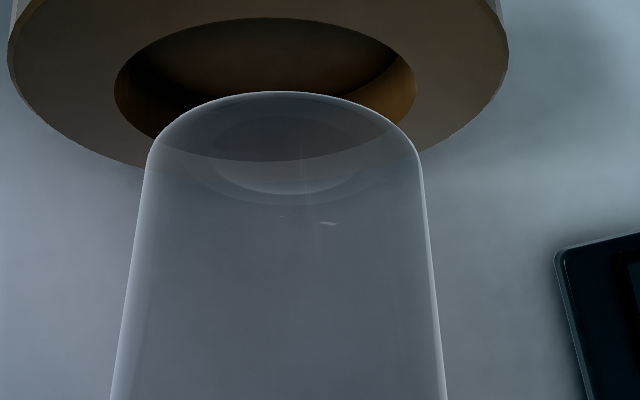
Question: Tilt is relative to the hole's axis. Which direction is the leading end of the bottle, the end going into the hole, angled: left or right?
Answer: right
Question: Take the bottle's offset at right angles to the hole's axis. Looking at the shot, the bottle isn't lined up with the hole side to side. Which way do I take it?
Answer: Left
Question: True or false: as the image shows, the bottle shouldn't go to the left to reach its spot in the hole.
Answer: False
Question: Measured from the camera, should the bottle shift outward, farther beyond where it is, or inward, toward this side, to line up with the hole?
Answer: Inward
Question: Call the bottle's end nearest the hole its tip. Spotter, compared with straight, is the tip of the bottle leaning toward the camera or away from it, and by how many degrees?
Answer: Away from the camera, 8°
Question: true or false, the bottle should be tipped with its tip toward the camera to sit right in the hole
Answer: true
